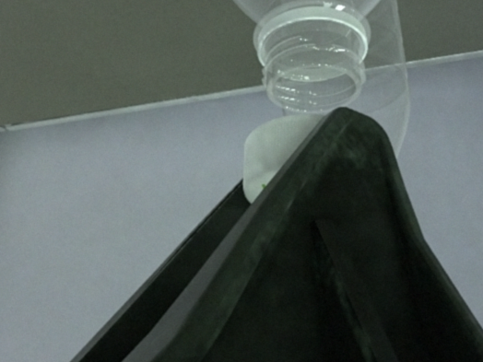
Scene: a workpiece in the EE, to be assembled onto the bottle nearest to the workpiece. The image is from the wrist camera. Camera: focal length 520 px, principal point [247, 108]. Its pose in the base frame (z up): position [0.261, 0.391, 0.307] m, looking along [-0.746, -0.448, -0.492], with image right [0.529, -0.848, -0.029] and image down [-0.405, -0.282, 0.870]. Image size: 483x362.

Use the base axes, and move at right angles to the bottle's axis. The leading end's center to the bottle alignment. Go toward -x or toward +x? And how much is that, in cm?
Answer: +x, 0.02 cm

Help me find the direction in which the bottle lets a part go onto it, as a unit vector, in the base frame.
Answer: [0.00, 0.00, -1.00]

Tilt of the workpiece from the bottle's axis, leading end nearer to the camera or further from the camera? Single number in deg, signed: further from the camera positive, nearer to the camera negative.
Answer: 6.6

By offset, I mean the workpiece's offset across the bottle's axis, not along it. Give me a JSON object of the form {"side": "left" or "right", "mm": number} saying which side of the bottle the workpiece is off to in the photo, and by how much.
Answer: {"side": "left", "mm": 2.2}

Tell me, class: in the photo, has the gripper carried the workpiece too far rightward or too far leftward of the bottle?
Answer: It has carried it too far leftward.

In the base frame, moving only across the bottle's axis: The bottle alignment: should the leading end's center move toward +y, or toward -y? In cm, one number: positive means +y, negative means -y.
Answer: -0.27

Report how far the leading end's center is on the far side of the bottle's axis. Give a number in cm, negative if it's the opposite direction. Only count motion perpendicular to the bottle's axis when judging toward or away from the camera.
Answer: -0.15

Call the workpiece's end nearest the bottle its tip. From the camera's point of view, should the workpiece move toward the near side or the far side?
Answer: Toward the far side.

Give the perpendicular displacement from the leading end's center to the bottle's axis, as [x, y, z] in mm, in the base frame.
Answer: [0.2, -2.7, 0.0]
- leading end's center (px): [306, 149]
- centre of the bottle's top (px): [313, 91]
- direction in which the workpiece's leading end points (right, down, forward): [0.05, -0.81, 0.59]
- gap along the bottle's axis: 1.76 cm
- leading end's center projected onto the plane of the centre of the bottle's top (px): [304, 88]
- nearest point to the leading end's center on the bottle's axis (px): [315, 152]
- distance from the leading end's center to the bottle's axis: 0.27 cm
